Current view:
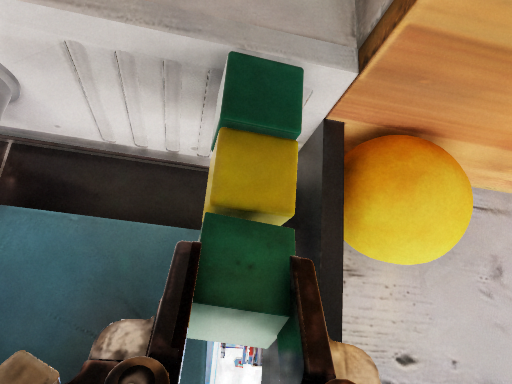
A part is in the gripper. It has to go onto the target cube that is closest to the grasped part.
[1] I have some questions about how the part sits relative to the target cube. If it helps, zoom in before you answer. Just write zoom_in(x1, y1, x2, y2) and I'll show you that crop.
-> zoom_in(110, 150, 330, 370)
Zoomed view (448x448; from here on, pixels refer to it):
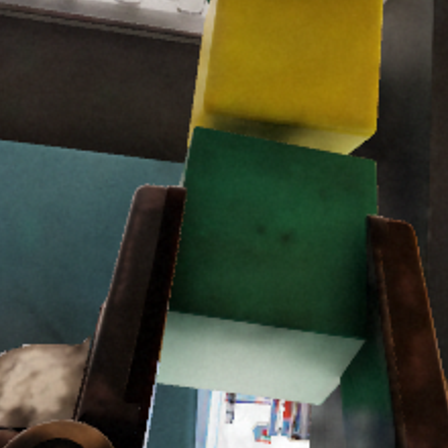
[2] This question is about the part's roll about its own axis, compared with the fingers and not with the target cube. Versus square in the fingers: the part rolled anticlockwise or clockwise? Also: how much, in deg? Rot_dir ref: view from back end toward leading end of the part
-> Clockwise, 4°
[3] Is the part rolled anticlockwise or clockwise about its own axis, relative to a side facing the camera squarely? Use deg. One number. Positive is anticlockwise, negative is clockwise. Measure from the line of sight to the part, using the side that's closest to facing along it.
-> -10
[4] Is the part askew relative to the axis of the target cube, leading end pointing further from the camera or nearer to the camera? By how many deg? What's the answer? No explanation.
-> Further, 22°
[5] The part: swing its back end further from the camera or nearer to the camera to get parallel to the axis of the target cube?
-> Further
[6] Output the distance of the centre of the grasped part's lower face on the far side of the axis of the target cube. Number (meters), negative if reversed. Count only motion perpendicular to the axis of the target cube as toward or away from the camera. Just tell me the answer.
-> -0.0051
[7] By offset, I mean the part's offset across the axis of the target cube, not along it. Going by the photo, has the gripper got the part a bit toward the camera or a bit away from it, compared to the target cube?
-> A bit toward the camera, 5.1 mm.
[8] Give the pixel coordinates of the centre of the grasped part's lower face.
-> [267, 189]
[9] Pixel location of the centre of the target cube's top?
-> [273, 146]
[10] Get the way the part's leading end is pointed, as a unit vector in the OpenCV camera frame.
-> [0.05, -0.76, 0.65]
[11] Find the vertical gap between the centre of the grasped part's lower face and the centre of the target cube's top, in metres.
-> 0.0089 m
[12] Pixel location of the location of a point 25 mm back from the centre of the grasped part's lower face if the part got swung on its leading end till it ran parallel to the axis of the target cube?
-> [252, 345]
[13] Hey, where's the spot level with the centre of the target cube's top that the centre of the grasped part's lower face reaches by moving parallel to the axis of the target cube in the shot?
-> [271, 139]
